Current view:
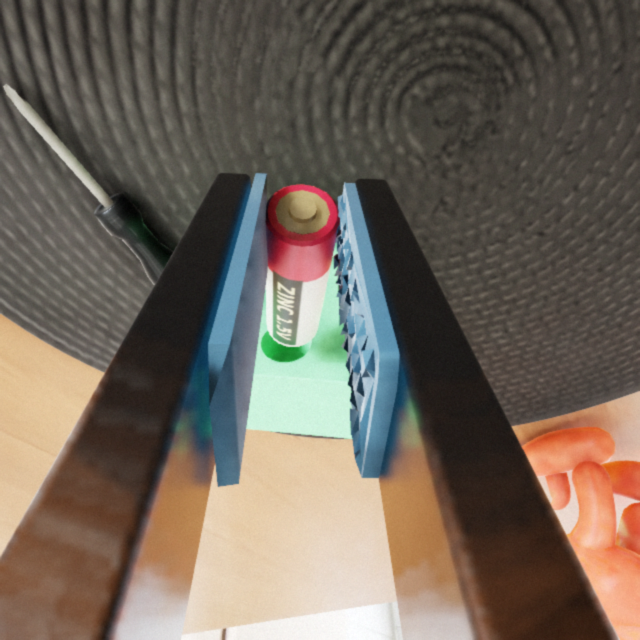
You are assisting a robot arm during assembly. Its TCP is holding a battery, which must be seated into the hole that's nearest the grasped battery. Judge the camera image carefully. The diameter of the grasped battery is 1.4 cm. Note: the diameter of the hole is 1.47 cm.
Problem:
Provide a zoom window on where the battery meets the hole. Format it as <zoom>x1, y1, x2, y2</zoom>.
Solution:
<zoom>140, 140, 420, 420</zoom>
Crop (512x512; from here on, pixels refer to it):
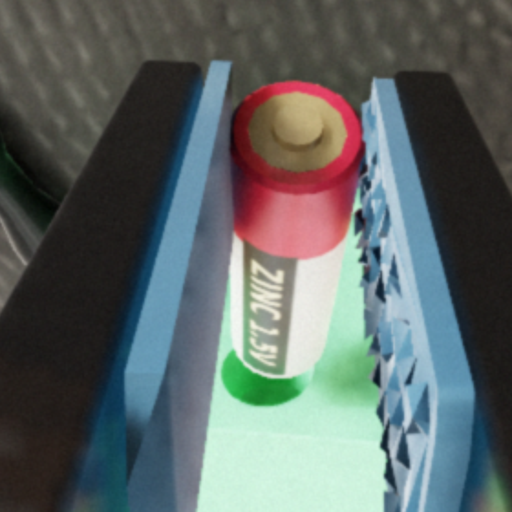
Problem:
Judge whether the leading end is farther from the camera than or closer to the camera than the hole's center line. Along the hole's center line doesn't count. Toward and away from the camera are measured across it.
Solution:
Closer
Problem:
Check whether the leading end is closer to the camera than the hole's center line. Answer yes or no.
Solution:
Yes
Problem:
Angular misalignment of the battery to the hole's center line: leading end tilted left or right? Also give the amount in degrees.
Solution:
Left, 4°
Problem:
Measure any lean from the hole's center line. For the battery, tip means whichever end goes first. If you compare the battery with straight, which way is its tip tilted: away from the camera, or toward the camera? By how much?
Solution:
Away from the camera, 18 degrees
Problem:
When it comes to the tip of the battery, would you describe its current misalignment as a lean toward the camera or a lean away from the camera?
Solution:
Away
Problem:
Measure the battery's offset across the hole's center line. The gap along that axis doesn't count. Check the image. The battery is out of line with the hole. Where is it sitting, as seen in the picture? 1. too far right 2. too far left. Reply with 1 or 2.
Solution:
1
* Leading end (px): [278, 337]
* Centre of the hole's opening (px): [267, 370]
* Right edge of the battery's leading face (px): [325, 334]
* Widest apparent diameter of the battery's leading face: 94 px
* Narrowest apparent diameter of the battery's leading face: 85 px
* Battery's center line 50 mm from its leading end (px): [297, 128]
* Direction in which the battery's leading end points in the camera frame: [-0.09, 0.43, 0.90]
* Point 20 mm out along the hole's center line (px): [257, 279]
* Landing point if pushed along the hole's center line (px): [282, 381]
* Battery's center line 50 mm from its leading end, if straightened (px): [250, 28]
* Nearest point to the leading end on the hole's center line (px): [262, 326]
